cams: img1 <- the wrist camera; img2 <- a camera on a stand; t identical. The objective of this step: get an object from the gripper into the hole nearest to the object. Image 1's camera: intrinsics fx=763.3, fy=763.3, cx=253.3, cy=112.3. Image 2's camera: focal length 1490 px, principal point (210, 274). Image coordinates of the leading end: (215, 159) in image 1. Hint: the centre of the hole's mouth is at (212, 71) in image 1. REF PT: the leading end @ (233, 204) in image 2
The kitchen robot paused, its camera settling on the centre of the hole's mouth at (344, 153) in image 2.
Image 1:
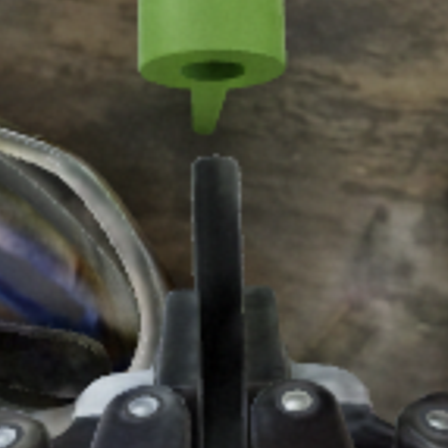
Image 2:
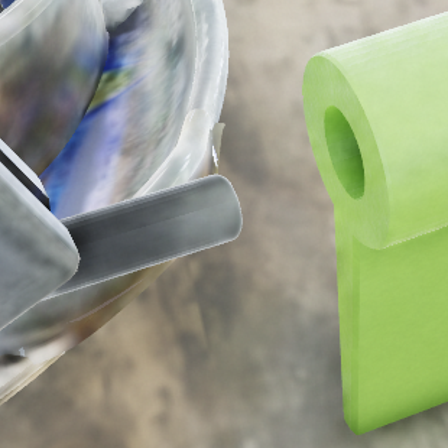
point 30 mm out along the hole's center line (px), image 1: (216, 212)
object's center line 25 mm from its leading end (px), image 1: (218, 280)
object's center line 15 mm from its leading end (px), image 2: (140, 232)
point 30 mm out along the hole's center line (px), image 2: (161, 214)
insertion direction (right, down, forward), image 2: [0.93, -0.32, 0.20]
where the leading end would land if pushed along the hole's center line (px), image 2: (344, 166)
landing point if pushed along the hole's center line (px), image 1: (212, 74)
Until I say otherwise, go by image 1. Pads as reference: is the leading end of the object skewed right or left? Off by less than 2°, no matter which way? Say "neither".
neither
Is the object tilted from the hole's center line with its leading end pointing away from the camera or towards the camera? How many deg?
2° away
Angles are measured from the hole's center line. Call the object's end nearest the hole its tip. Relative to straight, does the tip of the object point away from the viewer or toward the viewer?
away
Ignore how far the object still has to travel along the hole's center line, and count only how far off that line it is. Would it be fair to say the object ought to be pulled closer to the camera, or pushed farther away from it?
pulled
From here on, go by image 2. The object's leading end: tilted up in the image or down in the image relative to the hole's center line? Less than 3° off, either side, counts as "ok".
ok
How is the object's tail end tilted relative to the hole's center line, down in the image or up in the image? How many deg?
2° up
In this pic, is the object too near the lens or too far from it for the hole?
Too far
